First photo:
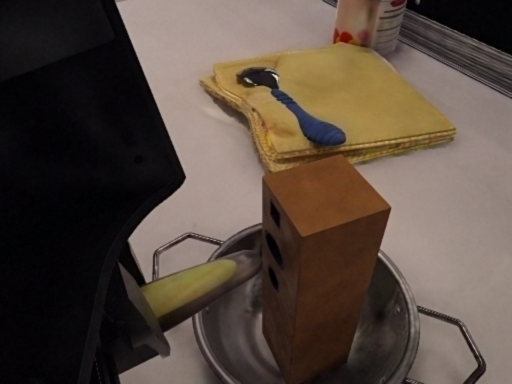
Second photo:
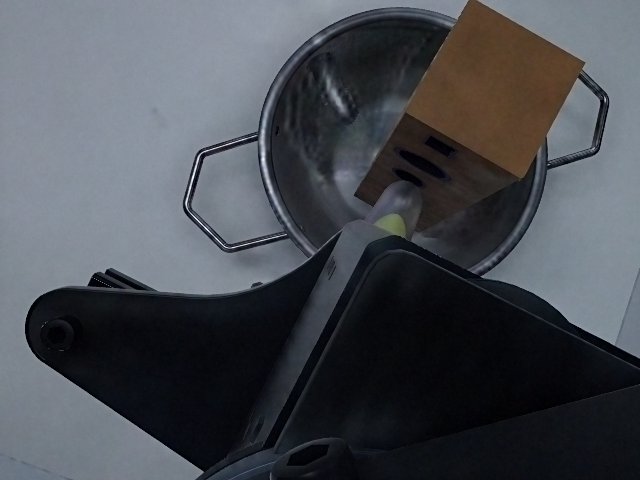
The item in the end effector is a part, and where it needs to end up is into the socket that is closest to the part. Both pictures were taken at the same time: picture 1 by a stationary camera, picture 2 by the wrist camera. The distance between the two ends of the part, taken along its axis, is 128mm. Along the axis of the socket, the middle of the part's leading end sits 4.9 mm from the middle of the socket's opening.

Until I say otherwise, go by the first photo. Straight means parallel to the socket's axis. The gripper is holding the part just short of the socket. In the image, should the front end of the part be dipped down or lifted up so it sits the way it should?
down
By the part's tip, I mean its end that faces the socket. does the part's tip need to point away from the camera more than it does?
yes
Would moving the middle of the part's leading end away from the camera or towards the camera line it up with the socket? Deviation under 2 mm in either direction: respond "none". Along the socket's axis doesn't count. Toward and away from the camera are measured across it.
none
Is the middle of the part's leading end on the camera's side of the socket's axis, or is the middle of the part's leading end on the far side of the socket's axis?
far side
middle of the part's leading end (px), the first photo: (261, 257)
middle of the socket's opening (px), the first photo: (274, 249)
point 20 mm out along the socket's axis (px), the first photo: (220, 267)
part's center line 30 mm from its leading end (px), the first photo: (180, 293)
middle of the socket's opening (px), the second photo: (422, 164)
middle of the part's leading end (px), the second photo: (412, 182)
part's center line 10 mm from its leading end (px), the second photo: (393, 216)
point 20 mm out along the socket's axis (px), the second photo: (384, 231)
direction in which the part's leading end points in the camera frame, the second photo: [0.47, -0.88, 0.01]
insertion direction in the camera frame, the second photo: [0.50, -0.86, 0.12]
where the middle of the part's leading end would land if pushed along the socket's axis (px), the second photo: (421, 166)
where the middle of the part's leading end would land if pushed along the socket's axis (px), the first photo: (274, 253)
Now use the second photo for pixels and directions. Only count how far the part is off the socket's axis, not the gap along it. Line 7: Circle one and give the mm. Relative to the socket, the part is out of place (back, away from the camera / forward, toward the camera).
Back, away from the camera, 2.1 mm
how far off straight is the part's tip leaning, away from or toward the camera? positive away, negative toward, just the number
-6°
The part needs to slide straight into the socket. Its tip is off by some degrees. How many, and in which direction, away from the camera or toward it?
6 degrees, toward the camera.
